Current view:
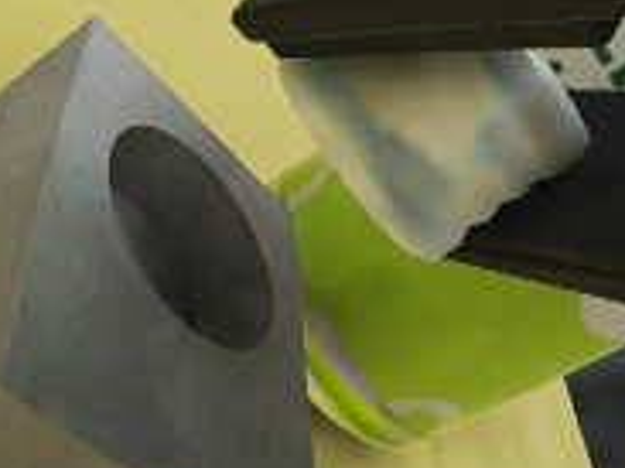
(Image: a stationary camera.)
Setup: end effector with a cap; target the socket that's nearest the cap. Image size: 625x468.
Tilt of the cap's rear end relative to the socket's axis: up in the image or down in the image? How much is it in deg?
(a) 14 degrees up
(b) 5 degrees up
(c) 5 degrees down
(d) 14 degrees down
b
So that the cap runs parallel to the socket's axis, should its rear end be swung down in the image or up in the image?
Down
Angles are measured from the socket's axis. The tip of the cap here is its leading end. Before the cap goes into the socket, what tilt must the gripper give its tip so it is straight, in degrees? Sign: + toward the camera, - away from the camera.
-7°
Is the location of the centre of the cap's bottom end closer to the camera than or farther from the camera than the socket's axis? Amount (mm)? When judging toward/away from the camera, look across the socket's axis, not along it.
Closer, 4 mm
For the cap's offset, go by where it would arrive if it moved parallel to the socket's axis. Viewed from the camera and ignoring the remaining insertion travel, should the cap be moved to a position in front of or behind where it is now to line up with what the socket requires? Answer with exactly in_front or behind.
behind
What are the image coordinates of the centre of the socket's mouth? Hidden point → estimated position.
[197, 234]
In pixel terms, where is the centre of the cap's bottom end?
[351, 159]
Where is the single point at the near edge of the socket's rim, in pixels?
[139, 268]
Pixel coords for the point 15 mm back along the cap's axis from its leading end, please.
[461, 79]
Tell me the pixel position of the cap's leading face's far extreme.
[366, 151]
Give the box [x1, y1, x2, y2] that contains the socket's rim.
[108, 124, 273, 351]
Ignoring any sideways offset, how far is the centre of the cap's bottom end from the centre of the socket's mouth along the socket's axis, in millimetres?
23 mm
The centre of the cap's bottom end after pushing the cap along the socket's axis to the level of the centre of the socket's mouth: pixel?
[193, 254]
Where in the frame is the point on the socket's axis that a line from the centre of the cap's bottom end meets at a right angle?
[350, 141]
